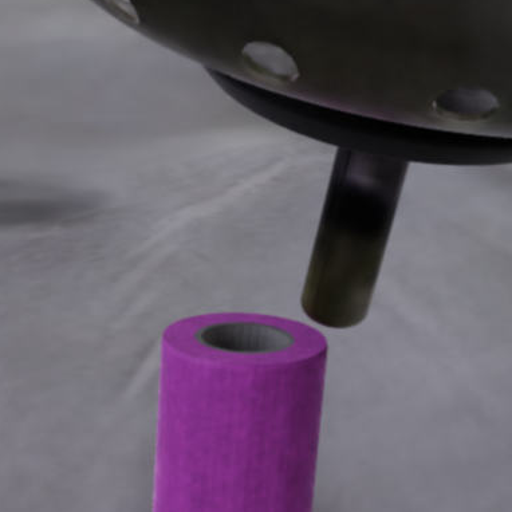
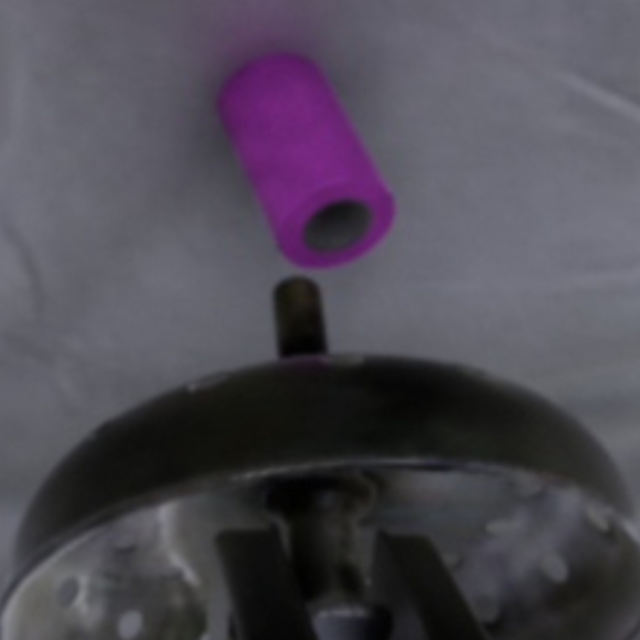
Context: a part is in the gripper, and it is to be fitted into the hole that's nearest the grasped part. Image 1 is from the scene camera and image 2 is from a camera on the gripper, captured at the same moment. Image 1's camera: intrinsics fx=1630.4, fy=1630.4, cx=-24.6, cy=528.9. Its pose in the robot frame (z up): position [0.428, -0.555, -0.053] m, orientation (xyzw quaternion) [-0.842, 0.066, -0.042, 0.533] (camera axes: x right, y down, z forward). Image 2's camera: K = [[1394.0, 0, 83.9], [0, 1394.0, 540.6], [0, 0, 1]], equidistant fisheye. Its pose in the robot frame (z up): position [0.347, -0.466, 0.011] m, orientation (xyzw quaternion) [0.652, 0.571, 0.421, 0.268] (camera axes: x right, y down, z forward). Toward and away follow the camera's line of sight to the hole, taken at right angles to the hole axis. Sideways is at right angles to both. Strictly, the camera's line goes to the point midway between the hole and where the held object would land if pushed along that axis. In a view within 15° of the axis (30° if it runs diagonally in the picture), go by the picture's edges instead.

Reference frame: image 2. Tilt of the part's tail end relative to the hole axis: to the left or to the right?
left
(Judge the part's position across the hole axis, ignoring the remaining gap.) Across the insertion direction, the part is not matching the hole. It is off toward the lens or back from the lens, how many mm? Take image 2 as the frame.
Back from the lens, 3.3 mm.
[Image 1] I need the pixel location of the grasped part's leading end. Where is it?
(331, 316)
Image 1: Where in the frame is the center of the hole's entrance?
(244, 337)
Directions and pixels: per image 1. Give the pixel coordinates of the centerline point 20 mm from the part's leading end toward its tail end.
(380, 129)
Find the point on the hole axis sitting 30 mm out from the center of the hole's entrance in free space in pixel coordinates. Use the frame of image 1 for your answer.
(266, 38)
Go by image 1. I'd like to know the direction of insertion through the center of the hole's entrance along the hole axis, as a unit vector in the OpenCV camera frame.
[0.00, 0.90, 0.43]
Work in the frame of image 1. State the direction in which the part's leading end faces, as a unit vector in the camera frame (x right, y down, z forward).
[-0.09, 0.78, 0.62]
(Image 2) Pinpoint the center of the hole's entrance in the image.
(337, 225)
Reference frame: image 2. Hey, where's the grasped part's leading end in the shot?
(295, 287)
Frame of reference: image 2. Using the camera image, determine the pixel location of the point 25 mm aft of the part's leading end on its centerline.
(313, 443)
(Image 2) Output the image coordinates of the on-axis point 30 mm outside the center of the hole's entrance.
(420, 398)
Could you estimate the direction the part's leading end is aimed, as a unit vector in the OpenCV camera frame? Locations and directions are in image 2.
[-0.01, -0.88, 0.47]
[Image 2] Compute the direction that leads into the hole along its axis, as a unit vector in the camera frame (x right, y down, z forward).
[-0.24, -0.83, 0.50]
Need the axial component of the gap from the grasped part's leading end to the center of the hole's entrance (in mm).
4.1
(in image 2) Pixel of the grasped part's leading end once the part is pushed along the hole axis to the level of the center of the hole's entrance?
(285, 266)
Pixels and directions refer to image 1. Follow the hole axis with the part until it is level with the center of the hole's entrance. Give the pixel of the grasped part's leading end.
(327, 354)
